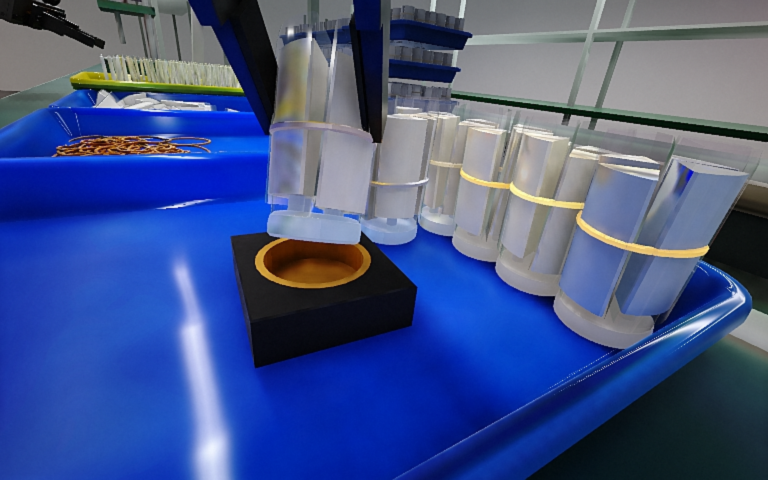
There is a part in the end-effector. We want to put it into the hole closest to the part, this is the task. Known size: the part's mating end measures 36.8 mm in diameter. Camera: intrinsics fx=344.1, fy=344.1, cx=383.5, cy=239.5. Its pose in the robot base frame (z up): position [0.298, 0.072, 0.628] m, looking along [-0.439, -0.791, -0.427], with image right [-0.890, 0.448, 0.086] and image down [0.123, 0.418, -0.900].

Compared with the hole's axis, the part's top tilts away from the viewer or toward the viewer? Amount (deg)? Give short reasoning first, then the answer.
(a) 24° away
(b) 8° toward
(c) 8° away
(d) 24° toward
If it were straight, the part would be seen about 64° from end-on
It's seen about 88° from end-on
Its top leans 88 - 64 = 24° away from the viewer, so its leading end points toward the viewer
Final answer: a

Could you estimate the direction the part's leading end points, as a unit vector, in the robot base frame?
[0.21, 0.35, -0.91]

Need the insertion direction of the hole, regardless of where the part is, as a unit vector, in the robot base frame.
[0.00, 0.00, -1.00]

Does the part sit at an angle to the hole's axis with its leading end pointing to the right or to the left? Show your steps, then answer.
Leading end at (314, 239)
50 mm back along its center line: (327, 114)
If it were straight, that would be at (314, 107)
The difference has a component of 14.1 px to the right
At about 2.76 px/mm, that's 14.1 / 2.76 = 5.1 mm
Its top leans asin(5.1 / 50) = 6° that way, so its leading end points to the left
Final answer: left

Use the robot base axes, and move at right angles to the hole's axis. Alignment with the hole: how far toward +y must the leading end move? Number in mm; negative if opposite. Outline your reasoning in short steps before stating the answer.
Move to the right ≈ 0.2 mm, along [-0.96, 0.28, 0.00]
Move away from the viewer ≈ -0.4 mm, along [-0.28, -0.96, 0.00]
y: 0.2 × 0.28 + -0.4 × -0.96 = 0.4 mm
Final answer: 0.4
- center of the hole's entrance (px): (314, 256)
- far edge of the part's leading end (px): (312, 237)
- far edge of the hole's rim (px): (314, 236)
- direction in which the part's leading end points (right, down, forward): [-0.11, 0.99, 0.02]
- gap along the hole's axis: 7.7 mm
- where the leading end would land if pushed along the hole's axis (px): (314, 256)
